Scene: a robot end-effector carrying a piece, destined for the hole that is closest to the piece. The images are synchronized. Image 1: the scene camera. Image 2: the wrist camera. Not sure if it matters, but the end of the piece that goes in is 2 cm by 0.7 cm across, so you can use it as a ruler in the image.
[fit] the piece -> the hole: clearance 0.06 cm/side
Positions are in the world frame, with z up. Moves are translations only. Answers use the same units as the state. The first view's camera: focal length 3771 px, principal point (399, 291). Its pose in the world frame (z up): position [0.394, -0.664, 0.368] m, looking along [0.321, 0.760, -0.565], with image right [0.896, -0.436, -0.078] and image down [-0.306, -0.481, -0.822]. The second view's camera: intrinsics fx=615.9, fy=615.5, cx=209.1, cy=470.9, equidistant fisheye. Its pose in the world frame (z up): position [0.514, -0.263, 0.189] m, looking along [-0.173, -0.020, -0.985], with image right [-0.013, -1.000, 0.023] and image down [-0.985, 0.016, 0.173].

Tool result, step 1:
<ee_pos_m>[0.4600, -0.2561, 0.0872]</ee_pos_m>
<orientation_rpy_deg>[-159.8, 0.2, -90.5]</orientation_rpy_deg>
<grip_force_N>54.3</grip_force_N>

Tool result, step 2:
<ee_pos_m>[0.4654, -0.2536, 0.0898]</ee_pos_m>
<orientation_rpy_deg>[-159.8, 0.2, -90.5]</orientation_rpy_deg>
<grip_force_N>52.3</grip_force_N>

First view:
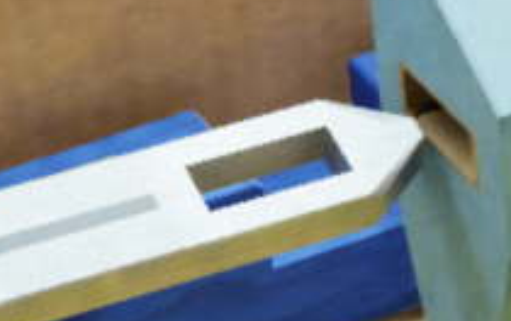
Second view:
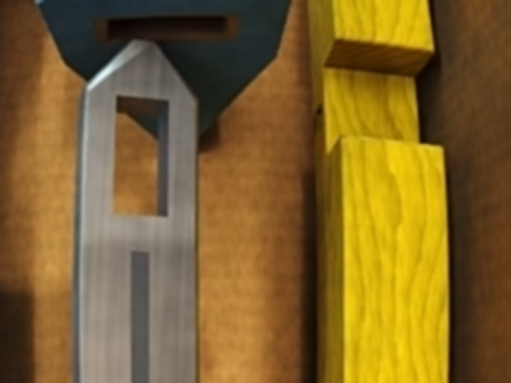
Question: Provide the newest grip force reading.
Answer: 52.3 N
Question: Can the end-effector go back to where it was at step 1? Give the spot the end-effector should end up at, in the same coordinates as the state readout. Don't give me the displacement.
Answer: [0.4600, -0.2561, 0.0872]
